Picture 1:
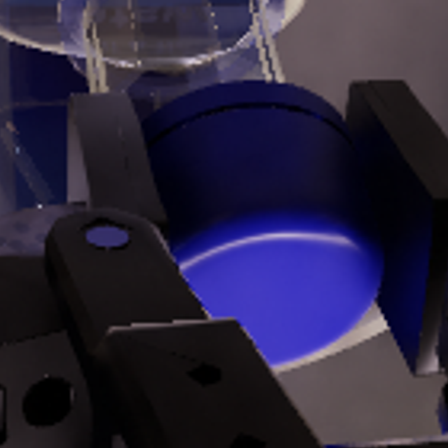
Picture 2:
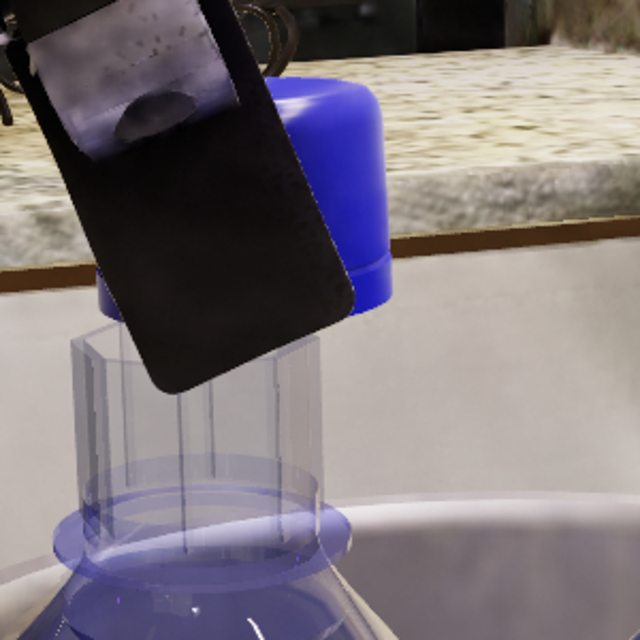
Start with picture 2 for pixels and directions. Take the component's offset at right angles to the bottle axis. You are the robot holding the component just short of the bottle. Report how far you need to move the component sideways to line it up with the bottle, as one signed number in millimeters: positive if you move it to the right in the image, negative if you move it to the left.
-6 mm
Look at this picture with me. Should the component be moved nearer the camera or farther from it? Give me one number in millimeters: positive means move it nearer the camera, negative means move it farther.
+6 mm
